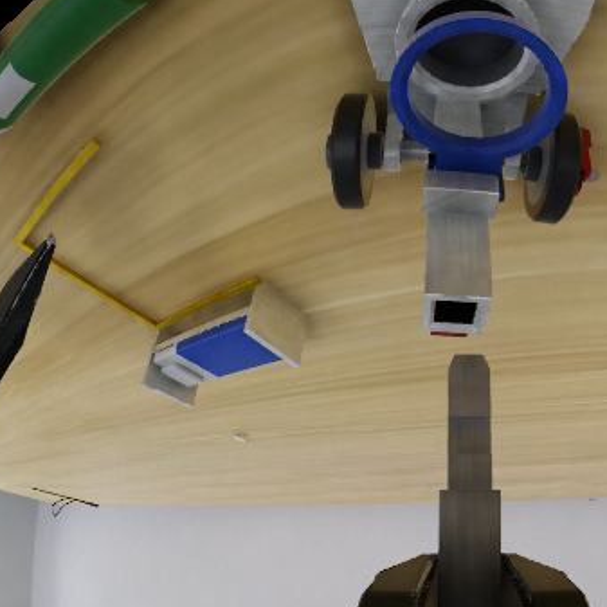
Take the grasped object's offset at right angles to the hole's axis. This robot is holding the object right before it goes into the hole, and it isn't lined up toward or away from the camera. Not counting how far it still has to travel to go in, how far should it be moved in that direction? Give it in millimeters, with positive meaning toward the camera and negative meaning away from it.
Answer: +3.2 mm
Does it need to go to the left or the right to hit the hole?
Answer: left
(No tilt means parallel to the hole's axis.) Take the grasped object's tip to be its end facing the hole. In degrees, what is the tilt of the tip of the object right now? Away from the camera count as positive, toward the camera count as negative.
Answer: -3°
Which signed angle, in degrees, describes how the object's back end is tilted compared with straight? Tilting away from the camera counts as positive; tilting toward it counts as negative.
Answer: +3°
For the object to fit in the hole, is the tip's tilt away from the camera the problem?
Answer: No
